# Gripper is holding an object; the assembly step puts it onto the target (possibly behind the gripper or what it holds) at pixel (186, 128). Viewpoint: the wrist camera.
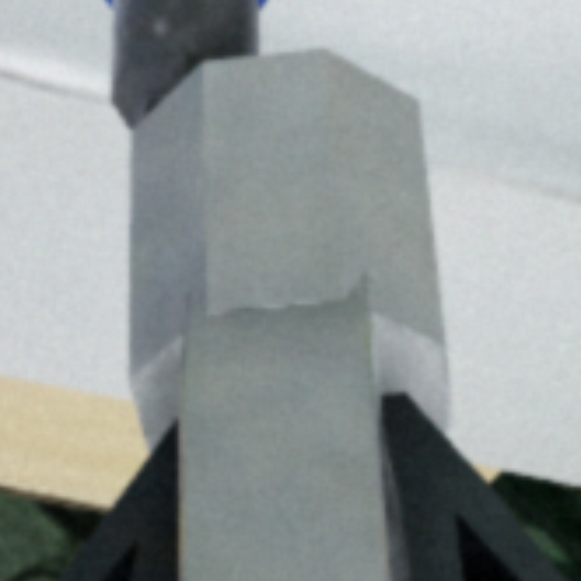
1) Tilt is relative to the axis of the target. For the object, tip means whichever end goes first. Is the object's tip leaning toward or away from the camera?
It's leaning away from the camera.
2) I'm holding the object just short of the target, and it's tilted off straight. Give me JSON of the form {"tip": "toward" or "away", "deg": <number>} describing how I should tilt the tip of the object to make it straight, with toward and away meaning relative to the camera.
{"tip": "toward", "deg": 4.6}
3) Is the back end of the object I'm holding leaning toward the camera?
Yes.
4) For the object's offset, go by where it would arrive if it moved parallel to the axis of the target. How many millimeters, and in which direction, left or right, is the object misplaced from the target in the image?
5 mm, right
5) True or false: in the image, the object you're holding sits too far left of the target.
False
